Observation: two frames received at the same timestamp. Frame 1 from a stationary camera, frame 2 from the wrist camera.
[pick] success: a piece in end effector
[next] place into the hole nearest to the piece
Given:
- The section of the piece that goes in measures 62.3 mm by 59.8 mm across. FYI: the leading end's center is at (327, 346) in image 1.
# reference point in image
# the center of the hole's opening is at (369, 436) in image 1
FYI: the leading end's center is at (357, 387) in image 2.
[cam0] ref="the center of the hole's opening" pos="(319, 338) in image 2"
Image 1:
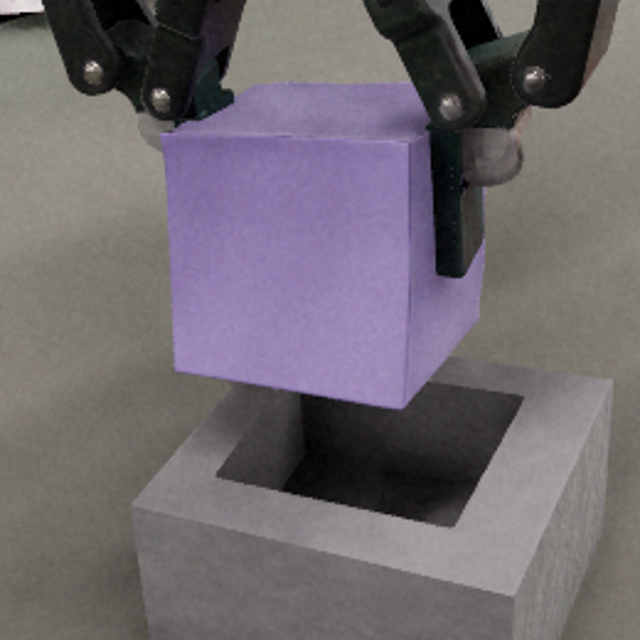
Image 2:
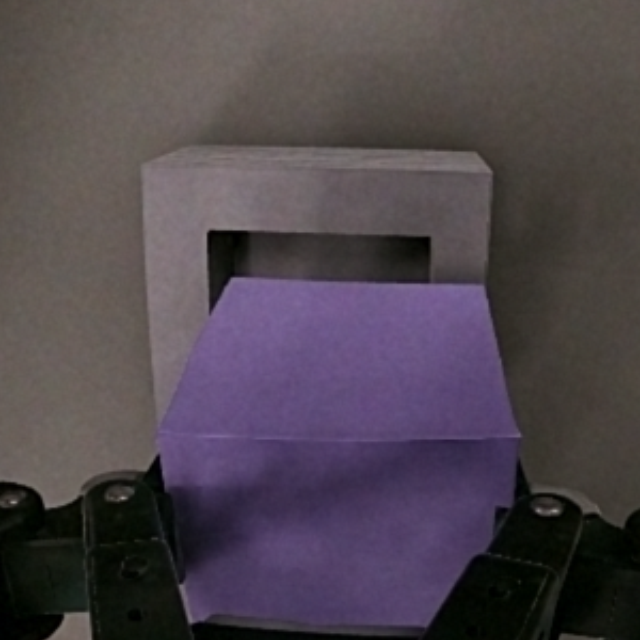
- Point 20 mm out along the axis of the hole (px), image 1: (367, 370)
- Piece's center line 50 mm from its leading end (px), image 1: (326, 158)
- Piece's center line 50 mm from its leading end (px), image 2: (341, 520)
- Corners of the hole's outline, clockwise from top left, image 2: (206, 229), (440, 236), (430, 441), (215, 429)
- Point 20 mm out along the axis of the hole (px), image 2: (310, 366)
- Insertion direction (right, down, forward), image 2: [0.05, -0.20, 0.98]
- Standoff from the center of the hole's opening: 23 mm
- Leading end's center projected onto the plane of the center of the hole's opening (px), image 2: (362, 353)
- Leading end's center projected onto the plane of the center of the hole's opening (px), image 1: (331, 420)
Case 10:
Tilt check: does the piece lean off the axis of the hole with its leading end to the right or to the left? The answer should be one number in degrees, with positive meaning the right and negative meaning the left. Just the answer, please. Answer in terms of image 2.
-1
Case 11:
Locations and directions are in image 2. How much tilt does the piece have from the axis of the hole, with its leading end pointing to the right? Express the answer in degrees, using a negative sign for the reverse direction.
-1
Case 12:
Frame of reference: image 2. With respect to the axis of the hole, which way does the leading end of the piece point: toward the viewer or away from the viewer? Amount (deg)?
Toward, 7°
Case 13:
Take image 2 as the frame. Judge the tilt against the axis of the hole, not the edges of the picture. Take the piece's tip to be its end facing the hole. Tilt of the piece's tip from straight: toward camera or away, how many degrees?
Toward, 7°
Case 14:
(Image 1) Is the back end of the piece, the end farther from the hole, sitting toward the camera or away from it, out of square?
Away from it
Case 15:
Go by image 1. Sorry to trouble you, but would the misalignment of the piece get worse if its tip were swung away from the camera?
No
